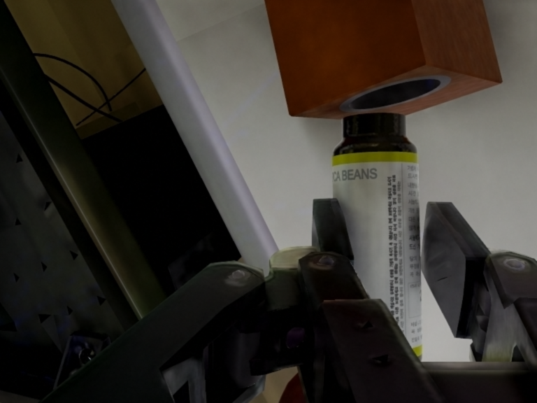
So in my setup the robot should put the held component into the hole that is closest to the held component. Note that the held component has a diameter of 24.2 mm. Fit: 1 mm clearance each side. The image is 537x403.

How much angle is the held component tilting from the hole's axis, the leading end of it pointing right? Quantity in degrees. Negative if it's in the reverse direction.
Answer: 11

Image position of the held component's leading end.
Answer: [373, 118]

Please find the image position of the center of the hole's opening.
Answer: [394, 95]

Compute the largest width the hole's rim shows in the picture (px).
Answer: 95 px

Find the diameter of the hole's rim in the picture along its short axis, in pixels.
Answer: 19 px

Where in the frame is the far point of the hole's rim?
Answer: [395, 103]

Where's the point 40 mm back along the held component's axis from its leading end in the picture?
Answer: [376, 258]

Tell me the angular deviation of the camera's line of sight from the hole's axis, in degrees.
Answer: 78 degrees

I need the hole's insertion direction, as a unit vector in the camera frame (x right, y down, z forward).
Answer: [-0.21, -0.98, 0.08]

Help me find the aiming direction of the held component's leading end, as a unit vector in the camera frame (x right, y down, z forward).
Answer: [-0.02, -1.00, 0.03]

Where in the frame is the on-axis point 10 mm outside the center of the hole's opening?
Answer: [401, 128]

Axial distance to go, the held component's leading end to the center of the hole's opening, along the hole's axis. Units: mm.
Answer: 5.2 mm

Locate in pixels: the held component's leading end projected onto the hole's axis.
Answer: [398, 112]

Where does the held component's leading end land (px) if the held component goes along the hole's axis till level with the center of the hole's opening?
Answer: [369, 100]
